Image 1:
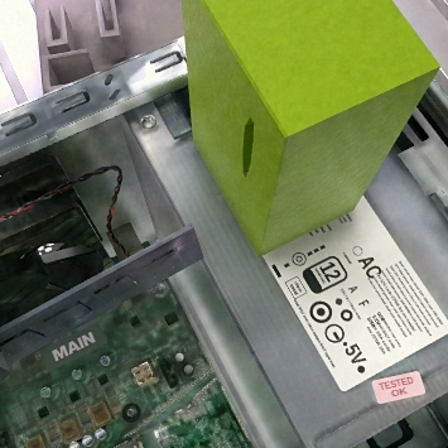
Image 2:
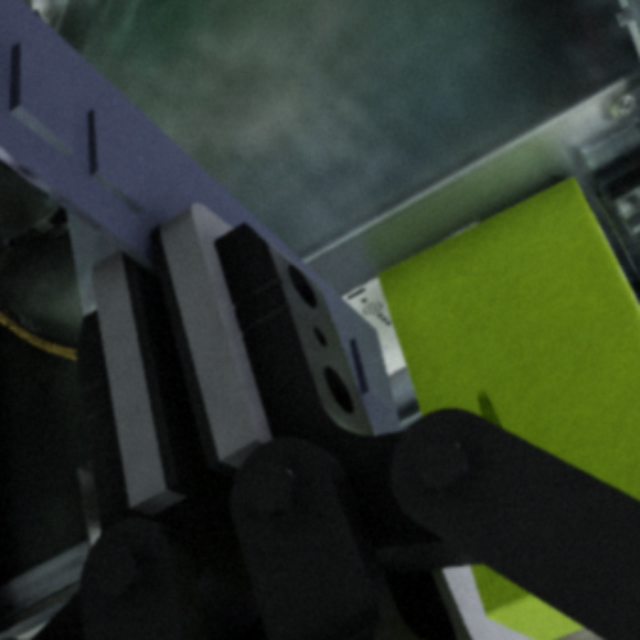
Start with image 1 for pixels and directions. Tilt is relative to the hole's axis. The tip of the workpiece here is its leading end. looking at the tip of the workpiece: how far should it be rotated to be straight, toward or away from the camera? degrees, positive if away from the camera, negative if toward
+4°
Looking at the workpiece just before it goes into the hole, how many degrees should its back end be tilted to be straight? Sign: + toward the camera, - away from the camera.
+4°
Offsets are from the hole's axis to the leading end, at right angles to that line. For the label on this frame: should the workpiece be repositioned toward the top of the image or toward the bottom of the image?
Top
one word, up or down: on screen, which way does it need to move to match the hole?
up
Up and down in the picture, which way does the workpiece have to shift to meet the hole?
Up
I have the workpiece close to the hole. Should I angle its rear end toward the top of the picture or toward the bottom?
Top
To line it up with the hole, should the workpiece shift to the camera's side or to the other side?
the camera's side
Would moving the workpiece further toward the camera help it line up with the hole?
Yes
